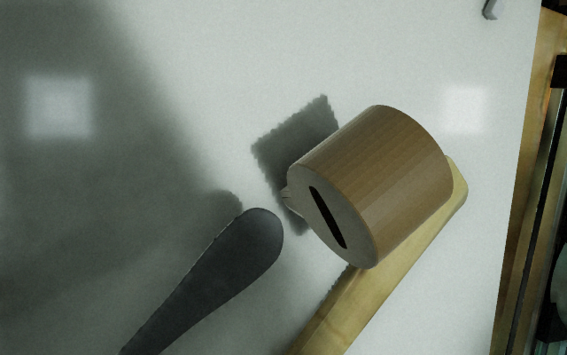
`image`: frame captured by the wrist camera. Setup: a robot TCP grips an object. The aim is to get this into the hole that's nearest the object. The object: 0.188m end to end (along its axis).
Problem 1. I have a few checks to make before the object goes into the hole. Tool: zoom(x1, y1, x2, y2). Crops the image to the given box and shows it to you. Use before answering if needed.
zoom(80, 15, 420, 355)
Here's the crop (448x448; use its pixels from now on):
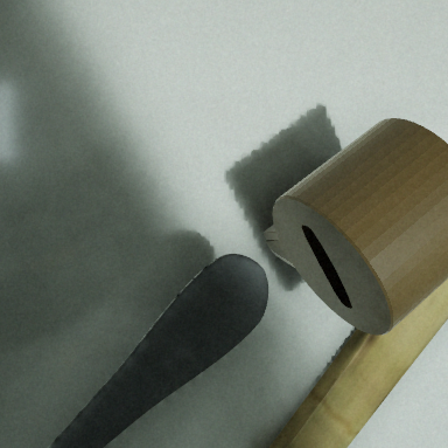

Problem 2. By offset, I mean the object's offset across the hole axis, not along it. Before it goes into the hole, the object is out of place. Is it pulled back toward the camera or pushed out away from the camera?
Pushed out
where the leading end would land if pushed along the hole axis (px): [300, 238]
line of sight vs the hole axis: 70°
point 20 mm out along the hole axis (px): [270, 316]
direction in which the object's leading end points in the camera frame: [0.67, -0.60, 0.44]

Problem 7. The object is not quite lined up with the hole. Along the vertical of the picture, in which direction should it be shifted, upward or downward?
Downward

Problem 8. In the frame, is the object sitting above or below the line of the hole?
Above
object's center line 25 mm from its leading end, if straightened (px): [185, 330]
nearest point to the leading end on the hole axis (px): [289, 300]
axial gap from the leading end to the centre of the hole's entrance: 13.6 mm
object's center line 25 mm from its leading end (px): [191, 335]
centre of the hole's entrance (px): [328, 268]

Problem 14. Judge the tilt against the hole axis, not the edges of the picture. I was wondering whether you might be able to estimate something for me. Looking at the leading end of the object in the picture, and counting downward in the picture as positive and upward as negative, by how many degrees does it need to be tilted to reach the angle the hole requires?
+4°

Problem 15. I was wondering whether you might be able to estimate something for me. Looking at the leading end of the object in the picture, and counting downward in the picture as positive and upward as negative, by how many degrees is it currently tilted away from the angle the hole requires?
-4°
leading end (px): [262, 269]

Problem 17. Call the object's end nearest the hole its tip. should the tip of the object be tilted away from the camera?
no

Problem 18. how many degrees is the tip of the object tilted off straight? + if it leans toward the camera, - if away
-6°
